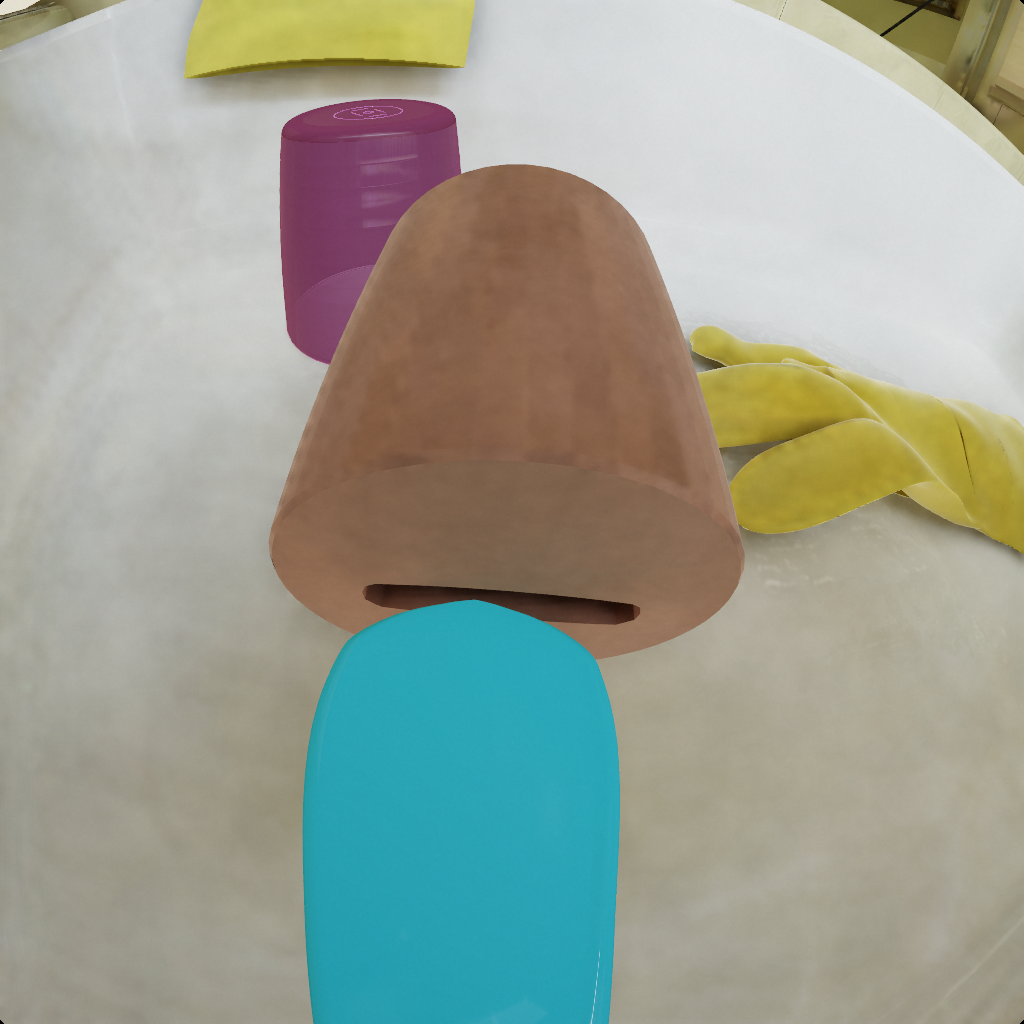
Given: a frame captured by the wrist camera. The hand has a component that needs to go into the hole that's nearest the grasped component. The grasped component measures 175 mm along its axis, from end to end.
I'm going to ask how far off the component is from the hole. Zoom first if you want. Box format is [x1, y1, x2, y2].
[180, 454, 750, 1024]
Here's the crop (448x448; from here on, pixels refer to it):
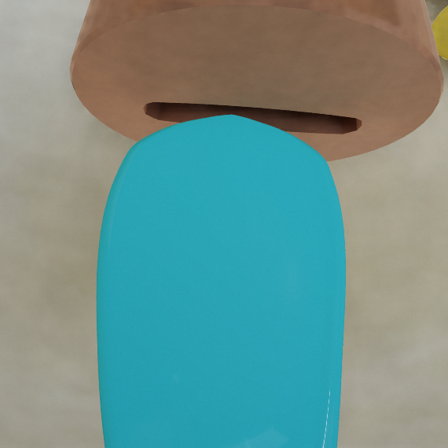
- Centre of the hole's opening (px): (255, 119)
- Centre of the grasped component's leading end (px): (229, 123)
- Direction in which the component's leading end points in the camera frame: [-0.01, -0.76, 0.65]
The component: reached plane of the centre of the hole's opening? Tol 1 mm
Yes
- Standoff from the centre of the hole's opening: 1 mm
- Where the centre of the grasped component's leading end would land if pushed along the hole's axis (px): (229, 116)
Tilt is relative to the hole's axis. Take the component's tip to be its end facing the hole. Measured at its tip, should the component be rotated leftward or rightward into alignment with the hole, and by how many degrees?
Rightward, 2°
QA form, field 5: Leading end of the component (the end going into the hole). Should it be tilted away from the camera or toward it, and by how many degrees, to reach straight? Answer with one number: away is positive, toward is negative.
-8°
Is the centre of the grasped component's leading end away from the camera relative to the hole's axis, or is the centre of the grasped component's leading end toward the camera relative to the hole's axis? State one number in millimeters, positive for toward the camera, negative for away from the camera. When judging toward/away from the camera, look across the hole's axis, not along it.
0
